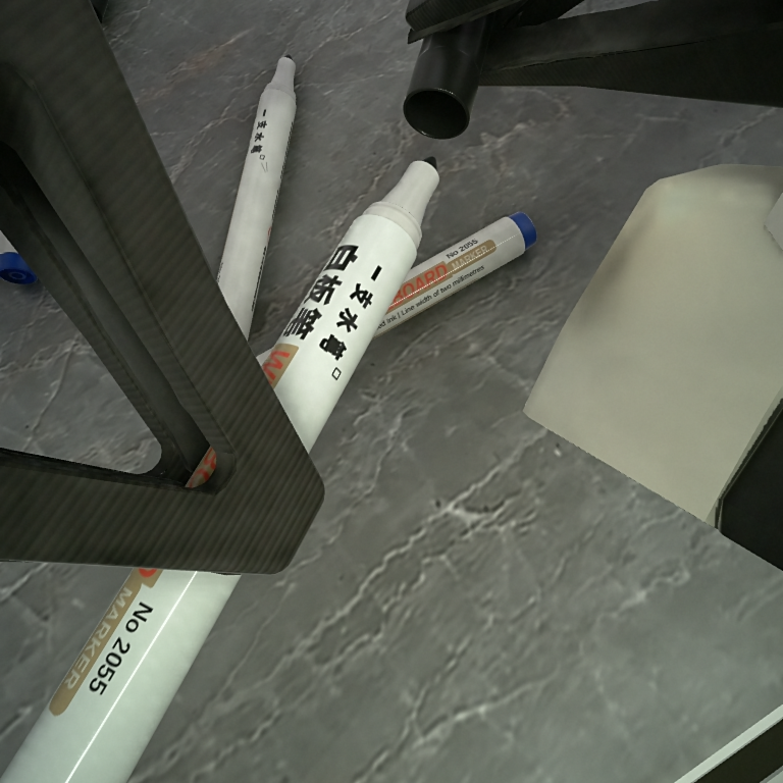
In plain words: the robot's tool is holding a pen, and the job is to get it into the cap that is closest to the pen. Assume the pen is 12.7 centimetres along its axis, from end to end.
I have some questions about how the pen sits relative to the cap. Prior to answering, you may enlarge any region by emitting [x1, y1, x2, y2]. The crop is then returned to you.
[280, 0, 520, 240]
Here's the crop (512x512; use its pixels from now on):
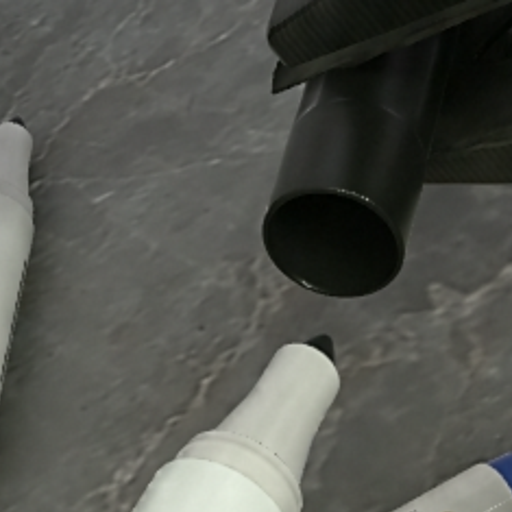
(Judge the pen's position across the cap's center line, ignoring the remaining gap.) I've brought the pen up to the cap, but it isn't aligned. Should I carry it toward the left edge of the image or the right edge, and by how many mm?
The left edge, 1.9 mm
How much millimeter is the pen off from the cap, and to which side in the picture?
1.9 mm to the right
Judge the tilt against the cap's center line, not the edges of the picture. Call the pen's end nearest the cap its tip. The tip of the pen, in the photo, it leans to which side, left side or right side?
right
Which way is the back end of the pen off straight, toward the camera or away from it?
Toward the camera, by 7°.
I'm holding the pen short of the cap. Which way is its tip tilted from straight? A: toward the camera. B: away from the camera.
B
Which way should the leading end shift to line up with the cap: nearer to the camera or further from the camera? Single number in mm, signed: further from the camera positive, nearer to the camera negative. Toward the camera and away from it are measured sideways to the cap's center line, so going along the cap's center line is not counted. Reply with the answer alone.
-2.3
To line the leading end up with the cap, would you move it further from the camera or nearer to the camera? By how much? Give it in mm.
2.3 mm nearer
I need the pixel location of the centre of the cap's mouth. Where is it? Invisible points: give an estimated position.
[332, 246]
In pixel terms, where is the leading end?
[327, 338]
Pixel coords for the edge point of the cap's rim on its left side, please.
[270, 228]
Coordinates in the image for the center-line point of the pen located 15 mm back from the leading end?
[262, 447]
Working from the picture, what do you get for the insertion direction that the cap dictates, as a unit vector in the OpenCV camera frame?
[0.24, -0.93, 0.26]
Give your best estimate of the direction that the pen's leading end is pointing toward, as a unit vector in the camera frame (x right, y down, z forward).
[0.42, -0.82, 0.38]
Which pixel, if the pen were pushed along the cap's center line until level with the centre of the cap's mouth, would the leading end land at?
[346, 268]
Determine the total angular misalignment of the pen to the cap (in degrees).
14
